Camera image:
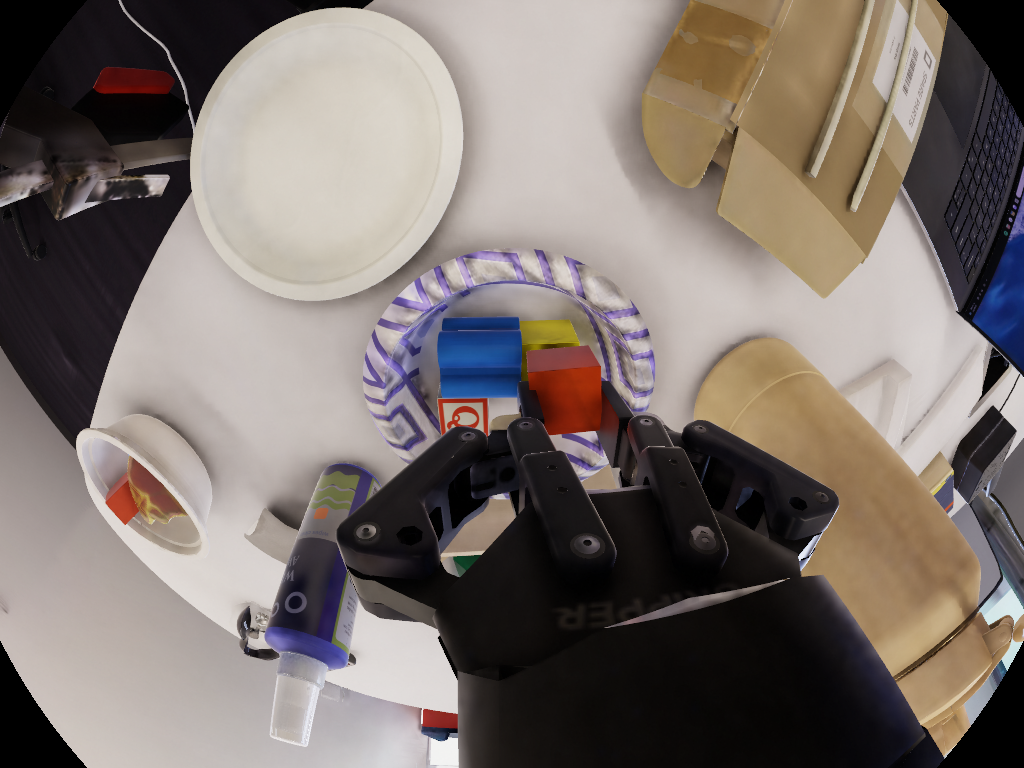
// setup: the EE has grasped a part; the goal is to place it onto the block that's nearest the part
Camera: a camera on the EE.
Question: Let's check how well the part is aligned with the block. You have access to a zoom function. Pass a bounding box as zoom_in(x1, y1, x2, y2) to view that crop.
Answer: zoom_in(480, 310, 640, 470)
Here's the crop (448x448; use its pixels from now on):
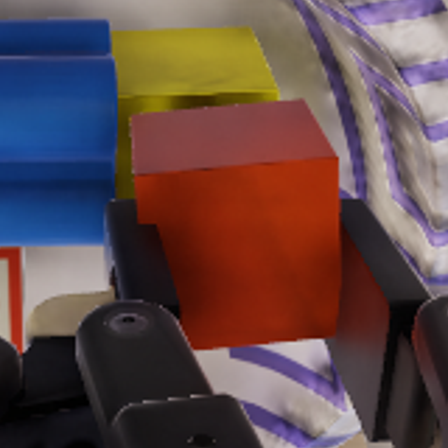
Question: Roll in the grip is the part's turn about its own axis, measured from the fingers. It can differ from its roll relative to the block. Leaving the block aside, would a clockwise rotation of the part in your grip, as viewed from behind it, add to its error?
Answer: No
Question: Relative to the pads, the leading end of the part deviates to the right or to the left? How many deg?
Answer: right, 4 deg
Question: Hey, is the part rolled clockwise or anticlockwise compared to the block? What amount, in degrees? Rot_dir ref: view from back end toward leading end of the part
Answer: anticlockwise, 4 deg
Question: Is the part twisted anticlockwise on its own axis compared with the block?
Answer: yes
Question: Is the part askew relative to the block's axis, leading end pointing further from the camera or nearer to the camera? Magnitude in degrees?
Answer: further, 10 deg
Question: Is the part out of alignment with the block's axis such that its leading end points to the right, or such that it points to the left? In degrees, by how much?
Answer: 0 deg
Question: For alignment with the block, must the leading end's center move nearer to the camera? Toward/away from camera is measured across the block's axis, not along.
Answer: no
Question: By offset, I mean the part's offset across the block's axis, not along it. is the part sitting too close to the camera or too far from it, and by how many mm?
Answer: too close to the camera, 1.7 mm
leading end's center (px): [223, 187]
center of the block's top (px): [195, 167]
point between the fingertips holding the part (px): [232, 250]
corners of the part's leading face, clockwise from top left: [129, 113], [305, 97], [311, 257], [145, 273]
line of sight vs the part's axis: 22 deg
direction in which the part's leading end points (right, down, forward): [0.02, -0.38, 0.93]
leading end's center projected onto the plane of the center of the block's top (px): [214, 153]
